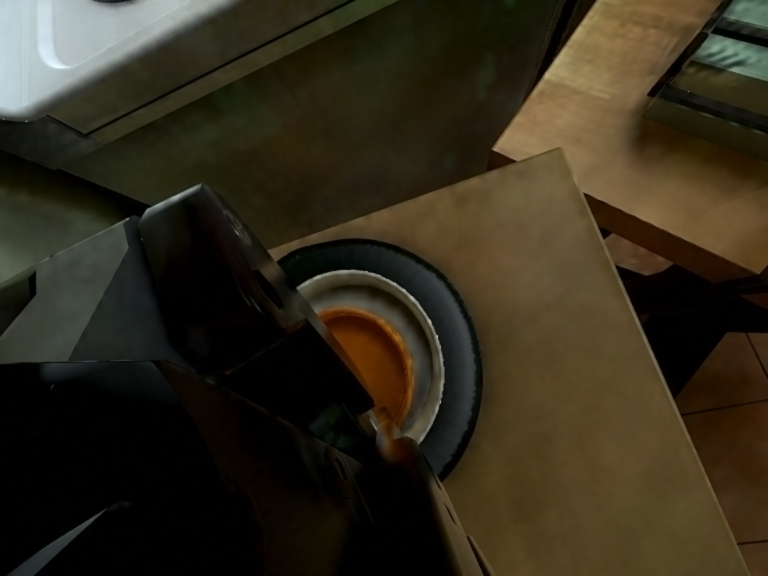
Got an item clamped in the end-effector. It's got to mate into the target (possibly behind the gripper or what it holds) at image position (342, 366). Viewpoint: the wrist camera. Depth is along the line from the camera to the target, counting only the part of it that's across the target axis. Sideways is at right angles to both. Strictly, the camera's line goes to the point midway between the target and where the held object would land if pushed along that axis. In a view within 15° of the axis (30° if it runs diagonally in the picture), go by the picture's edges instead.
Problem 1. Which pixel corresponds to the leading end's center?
(350, 374)

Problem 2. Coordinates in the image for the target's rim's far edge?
(265, 403)

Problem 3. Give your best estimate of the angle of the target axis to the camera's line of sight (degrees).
23

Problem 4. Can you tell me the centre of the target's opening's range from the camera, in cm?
13.4 cm

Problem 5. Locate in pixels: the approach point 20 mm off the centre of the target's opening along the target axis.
(323, 374)

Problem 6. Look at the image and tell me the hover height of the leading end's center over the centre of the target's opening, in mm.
5

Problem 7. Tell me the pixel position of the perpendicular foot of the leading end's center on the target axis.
(338, 368)

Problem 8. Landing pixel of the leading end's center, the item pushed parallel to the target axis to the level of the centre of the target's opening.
(353, 372)

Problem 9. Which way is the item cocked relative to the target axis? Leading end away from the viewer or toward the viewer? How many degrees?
1° toward

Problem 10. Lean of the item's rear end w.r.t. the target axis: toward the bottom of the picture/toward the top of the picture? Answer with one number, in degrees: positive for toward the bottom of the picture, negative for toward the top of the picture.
0

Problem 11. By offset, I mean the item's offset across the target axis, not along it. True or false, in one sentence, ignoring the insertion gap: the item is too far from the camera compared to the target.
False, it is not too far from the camera.

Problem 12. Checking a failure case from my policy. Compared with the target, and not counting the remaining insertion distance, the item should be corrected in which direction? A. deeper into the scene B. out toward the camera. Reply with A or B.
A
